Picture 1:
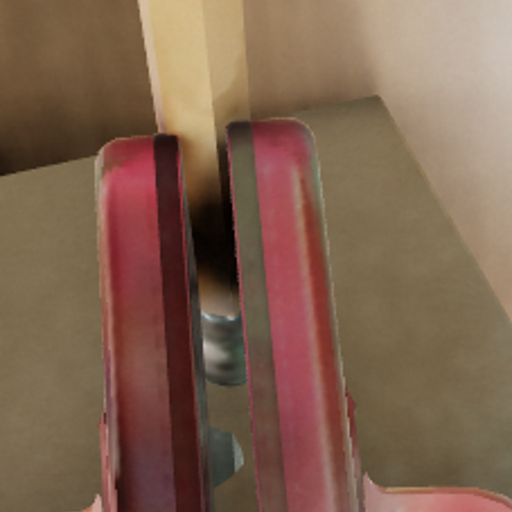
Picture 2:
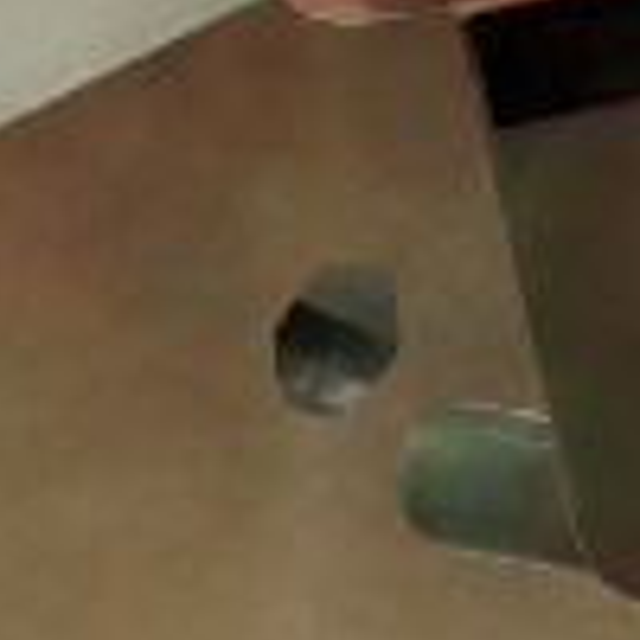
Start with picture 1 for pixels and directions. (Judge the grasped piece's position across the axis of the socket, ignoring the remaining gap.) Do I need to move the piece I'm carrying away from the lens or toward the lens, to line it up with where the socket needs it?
I need to move it toward the lens.
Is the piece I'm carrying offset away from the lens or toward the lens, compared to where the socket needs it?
It's offset away from the lens.
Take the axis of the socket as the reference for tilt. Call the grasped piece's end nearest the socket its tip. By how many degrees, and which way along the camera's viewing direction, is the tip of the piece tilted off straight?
10° away from the camera
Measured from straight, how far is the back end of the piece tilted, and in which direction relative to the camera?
10°, toward the camera
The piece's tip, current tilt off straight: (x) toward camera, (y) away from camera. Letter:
y
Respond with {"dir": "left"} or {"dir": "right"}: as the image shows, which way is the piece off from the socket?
{"dir": "right"}
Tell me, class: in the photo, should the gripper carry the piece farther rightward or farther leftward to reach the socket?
It should carry it farther leftward.
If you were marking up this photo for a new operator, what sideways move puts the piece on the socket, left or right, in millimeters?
Left, 3 mm
